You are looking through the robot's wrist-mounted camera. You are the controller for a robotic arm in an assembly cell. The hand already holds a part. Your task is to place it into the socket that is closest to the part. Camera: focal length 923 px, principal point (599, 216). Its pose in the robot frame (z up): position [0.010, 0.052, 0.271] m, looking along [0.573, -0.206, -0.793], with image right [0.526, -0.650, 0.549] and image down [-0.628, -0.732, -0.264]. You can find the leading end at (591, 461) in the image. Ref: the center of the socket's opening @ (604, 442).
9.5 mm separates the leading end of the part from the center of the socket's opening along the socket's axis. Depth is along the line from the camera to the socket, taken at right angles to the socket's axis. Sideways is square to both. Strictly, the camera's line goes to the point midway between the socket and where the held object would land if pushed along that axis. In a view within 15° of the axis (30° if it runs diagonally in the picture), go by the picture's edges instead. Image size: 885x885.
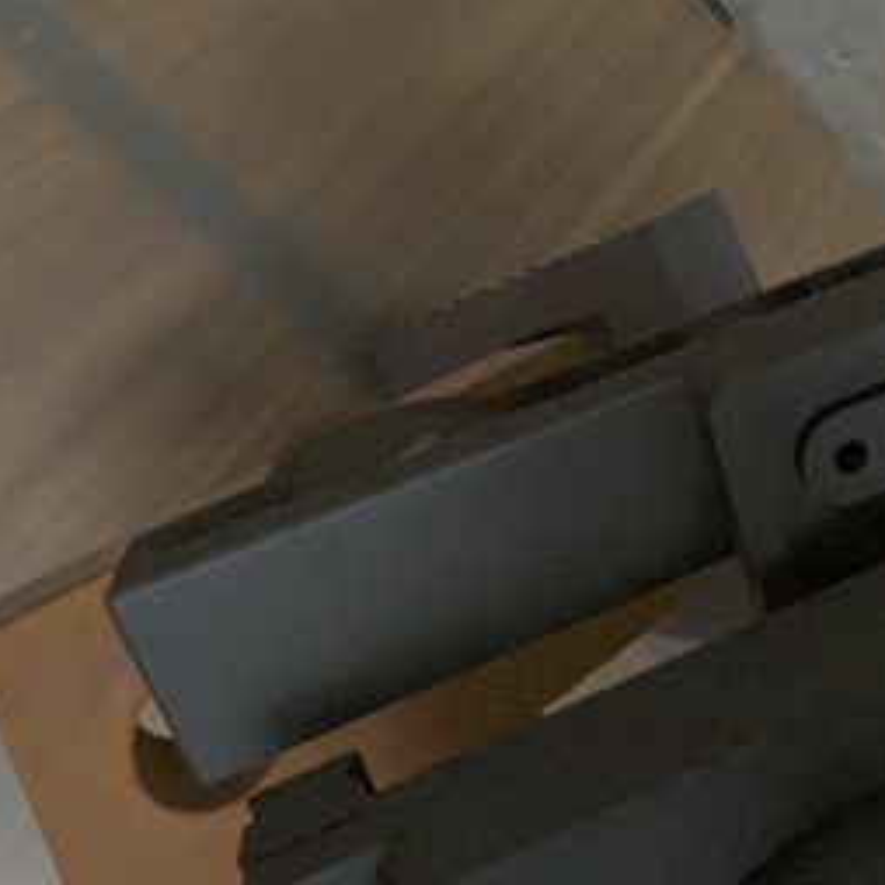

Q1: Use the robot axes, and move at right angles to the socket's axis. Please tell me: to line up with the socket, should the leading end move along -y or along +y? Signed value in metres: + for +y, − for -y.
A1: -0.0001

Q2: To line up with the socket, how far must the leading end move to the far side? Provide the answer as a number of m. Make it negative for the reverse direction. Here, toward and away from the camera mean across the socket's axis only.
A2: 0.0075

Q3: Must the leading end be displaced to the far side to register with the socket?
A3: Yes

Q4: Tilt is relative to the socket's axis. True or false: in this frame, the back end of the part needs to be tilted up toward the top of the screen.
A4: False

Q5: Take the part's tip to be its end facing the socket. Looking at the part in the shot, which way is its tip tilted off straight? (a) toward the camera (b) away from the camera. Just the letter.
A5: a

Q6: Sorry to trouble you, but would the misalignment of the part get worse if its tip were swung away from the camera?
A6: No

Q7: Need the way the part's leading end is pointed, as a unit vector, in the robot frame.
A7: [0.92, -0.37, 0.11]

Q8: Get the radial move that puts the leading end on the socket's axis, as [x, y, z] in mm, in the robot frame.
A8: [-0.1, -0.1, -7.7]

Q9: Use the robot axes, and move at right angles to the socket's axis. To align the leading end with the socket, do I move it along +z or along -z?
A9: -z

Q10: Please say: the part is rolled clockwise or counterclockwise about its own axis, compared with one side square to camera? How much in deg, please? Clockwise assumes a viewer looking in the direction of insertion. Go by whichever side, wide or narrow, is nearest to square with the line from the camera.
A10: 14° clockwise

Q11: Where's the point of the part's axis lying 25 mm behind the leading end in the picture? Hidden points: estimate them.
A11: (487, 524)

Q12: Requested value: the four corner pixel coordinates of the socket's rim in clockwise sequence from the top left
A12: (508, 341), (602, 312), (716, 561), (605, 554)

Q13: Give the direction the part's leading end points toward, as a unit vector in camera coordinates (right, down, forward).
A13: [0.79, -0.34, 0.52]

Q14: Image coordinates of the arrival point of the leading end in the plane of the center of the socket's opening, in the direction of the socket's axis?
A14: (624, 439)

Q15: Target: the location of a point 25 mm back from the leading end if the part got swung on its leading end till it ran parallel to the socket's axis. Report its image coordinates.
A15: (494, 526)

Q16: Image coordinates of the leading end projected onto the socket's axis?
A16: (572, 464)
